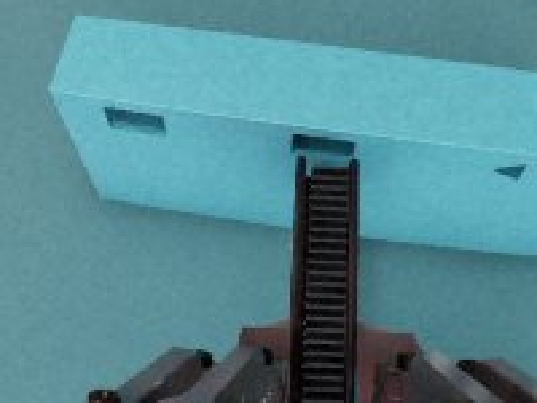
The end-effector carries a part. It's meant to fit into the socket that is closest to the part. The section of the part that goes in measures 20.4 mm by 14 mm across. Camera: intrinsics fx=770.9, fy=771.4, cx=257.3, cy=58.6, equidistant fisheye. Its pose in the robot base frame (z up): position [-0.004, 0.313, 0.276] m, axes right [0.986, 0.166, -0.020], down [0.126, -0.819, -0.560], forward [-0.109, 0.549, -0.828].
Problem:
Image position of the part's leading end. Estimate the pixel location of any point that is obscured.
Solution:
(326, 165)
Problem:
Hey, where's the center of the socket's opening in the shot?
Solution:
(323, 148)
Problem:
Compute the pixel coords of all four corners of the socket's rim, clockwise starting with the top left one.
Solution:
(291, 133), (356, 141), (352, 162), (291, 154)
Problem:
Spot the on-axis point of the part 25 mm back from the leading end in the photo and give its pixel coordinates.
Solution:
(324, 235)
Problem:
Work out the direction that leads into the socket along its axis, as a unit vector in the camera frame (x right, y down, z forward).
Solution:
[0.17, -0.82, 0.55]
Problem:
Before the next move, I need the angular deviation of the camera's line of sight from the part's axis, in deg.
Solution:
63°
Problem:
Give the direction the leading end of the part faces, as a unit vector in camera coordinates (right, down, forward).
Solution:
[0.07, -0.83, 0.56]
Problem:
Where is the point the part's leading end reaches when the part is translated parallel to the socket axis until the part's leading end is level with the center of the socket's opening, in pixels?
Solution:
(328, 154)
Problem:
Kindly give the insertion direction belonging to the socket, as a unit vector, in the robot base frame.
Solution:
[0.00, 1.00, 0.00]
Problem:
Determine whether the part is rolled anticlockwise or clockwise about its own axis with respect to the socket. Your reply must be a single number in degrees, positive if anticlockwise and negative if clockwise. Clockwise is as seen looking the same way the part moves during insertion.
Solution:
-1
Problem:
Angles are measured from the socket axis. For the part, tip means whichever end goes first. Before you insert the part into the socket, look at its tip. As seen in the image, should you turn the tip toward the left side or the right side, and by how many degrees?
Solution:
The right side, 6 degrees
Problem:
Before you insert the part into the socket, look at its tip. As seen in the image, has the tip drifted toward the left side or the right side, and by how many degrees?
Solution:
The left side, 6 degrees
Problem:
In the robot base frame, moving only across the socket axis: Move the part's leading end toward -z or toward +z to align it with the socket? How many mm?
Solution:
+z, 3.8 mm
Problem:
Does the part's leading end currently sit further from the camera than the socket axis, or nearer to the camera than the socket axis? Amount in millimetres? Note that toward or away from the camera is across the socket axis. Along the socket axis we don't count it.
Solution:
further, 3.8 mm
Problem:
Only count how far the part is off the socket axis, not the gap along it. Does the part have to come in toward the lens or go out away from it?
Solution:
in
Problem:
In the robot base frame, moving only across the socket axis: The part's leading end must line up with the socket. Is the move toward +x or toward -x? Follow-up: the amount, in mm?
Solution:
-x, 2.0 mm
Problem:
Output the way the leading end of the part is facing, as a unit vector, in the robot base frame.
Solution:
[-0.10, 0.99, 0.00]
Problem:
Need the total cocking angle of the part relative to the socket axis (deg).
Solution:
6°
